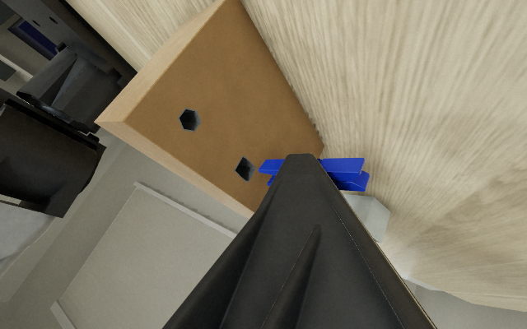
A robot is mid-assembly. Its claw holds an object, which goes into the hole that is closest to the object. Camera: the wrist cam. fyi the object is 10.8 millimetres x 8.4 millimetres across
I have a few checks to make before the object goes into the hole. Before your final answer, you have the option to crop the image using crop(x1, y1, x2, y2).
crop(160, 90, 340, 270)
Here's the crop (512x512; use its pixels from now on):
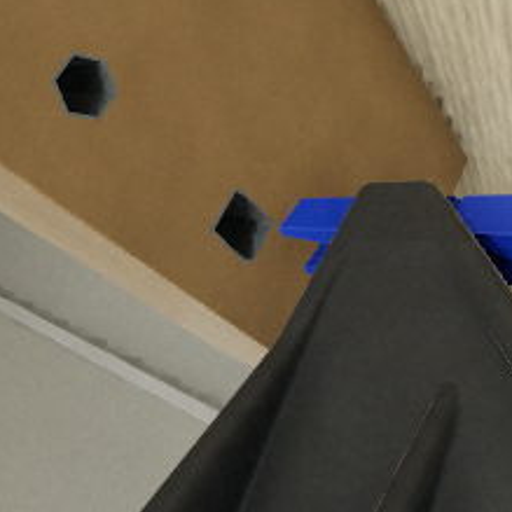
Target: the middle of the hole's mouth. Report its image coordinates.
(243, 226)
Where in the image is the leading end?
(303, 236)
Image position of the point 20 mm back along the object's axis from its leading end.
(405, 238)
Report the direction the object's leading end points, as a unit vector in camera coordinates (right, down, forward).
[-0.75, 0.01, 0.67]
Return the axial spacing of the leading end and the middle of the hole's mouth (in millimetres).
17.8
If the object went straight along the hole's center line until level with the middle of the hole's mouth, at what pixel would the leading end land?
(234, 221)
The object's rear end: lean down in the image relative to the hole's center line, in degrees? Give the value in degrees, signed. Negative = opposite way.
-8
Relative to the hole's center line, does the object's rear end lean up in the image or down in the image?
Up
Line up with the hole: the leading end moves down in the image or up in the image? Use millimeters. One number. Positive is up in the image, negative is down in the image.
-0.6
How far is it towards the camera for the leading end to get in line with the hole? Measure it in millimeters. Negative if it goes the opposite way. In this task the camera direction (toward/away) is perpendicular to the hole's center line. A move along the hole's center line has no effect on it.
-2.6
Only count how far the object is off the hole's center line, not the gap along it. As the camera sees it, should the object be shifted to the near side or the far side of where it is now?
the far side
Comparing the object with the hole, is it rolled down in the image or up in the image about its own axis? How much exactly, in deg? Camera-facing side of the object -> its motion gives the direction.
17° up
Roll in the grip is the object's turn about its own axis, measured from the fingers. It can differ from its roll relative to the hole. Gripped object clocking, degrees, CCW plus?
-17°
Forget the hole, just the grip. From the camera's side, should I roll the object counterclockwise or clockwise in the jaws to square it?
counterclockwise
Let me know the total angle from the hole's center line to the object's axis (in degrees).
8
